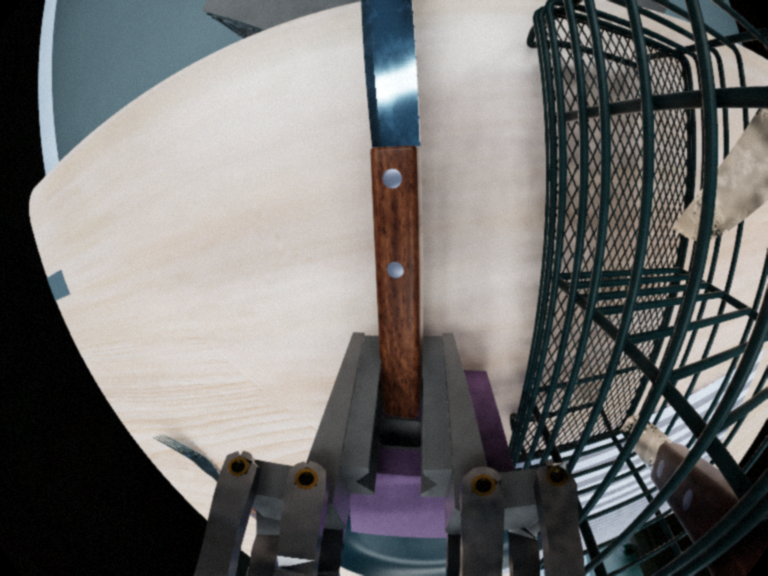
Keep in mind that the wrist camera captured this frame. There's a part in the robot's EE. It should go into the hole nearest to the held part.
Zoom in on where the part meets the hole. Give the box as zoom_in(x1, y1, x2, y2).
zoom_in(300, 310, 510, 520)
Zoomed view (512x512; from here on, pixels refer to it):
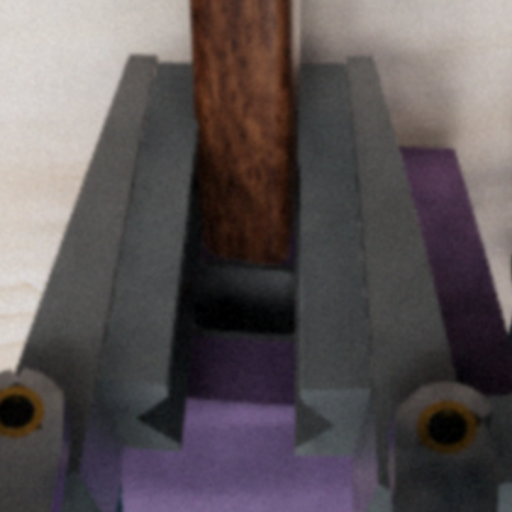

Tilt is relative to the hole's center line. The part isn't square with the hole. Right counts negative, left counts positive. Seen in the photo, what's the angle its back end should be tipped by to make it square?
-5°

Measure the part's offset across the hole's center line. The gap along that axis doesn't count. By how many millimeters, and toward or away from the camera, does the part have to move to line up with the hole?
10.7 mm toward the camera.

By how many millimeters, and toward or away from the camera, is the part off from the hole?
10.7 mm away from the camera.

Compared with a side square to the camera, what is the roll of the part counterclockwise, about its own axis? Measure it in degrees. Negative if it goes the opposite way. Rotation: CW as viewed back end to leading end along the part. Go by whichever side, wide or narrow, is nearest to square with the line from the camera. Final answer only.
-14

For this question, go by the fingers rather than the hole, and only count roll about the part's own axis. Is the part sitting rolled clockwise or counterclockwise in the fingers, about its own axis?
Clockwise

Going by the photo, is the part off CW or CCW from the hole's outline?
It's off 11° CW.

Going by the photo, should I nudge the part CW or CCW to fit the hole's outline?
Nudge it 11° CCW.

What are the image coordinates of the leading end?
(249,248)

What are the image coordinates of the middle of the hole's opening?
(248,299)

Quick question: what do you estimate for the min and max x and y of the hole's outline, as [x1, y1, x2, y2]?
[186, 263, 305, 336]

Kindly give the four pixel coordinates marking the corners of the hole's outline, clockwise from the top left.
(195,263), (304,272), (305,336), (186,327)

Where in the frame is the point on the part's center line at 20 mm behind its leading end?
(248,156)

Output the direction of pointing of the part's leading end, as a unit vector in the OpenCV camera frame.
[0.04, 0.93, 0.37]

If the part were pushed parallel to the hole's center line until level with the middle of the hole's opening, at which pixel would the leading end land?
(248,253)
